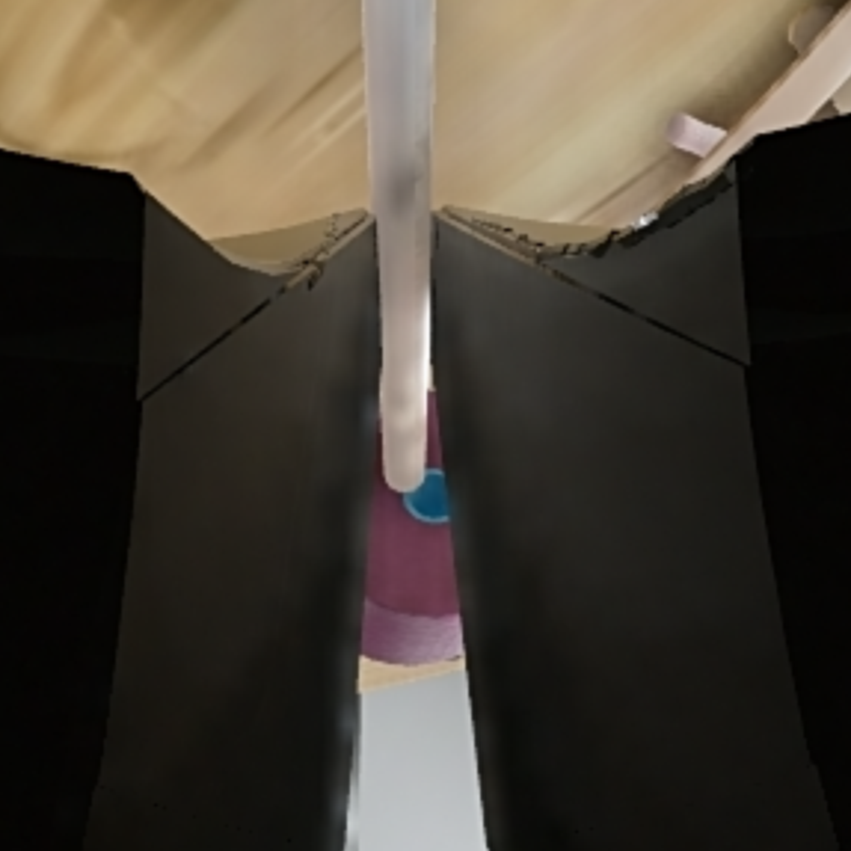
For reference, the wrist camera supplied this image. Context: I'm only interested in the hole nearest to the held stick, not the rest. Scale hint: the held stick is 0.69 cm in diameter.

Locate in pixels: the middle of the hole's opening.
(433, 495)

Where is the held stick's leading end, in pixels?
(404, 475)

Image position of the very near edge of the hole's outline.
(426, 516)

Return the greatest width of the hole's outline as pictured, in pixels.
51 px

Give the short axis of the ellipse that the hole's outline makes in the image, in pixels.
43 px

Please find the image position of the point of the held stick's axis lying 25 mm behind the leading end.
(403, 400)

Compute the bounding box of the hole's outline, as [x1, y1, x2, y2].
[408, 473, 458, 517]

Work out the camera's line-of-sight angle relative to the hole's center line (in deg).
28°

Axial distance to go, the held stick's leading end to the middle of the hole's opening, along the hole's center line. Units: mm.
2.3 mm

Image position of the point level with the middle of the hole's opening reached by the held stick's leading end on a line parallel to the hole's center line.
(402, 481)

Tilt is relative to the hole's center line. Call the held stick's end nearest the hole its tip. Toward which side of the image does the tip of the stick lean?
Right

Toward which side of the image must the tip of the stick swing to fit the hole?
Left

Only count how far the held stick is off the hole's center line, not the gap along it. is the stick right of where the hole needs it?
no

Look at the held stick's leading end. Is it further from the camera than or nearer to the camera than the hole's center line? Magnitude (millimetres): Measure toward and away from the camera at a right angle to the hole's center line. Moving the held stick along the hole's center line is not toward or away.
further, 0.8 mm

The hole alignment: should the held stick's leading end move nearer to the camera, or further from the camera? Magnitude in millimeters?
nearer, 0.8 mm
